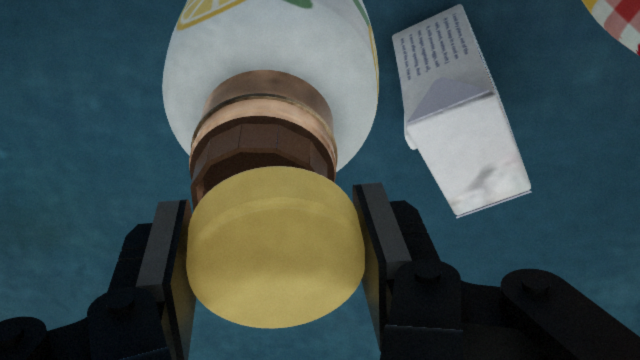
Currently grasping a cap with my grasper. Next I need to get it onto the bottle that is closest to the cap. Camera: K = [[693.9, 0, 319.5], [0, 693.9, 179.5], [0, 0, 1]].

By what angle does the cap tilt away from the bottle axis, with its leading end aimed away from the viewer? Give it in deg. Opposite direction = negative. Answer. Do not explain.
2
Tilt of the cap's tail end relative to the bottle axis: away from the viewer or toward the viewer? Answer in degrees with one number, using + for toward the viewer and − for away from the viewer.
2
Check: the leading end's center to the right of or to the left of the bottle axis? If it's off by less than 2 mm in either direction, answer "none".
Right
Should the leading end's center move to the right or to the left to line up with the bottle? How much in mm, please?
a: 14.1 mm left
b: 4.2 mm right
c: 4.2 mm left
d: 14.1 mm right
c
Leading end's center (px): (274,231)
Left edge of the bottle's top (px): (190,195)
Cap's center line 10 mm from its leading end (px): (276,260)
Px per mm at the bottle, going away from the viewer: 3.0
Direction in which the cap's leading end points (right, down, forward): [-0.11, -0.61, 0.78]
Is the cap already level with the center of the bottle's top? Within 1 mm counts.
No
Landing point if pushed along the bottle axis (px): (276,201)
